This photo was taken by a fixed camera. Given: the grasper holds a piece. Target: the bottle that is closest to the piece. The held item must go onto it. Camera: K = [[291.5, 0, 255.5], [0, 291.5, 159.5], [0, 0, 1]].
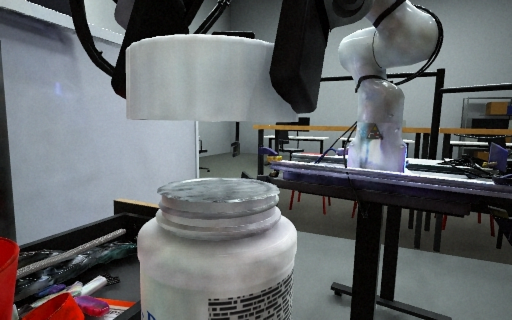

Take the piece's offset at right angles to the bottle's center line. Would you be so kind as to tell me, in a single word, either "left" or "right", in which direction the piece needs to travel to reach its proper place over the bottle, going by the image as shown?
right
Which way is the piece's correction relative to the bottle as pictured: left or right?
Right
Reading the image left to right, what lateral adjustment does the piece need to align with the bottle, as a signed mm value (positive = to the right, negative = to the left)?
+2 mm
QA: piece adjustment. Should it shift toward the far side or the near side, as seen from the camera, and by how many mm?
Far side, 5 mm
